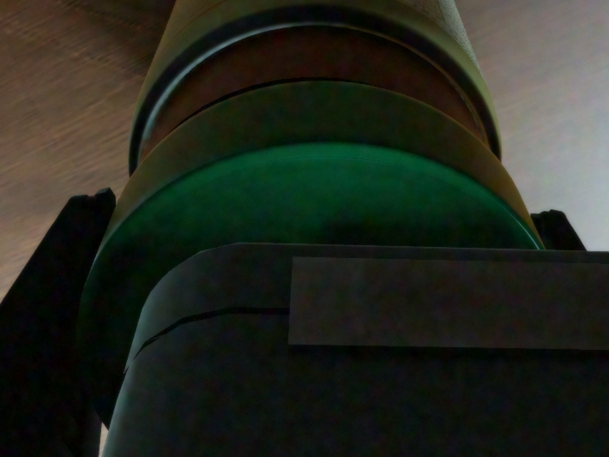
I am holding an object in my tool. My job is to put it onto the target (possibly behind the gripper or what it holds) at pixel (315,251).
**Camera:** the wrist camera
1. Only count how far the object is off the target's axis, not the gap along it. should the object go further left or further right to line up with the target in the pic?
further left

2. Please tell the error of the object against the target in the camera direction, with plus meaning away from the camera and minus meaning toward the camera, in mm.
+3.5 mm

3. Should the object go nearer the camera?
Yes

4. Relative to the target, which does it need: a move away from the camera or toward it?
toward

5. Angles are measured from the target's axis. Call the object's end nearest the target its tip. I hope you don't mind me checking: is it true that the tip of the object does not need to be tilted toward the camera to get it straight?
No

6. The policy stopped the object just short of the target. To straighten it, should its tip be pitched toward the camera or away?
Its tip should be pitched toward the camera.

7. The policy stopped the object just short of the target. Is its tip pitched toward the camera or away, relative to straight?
Its tip is pitched away from the camera.
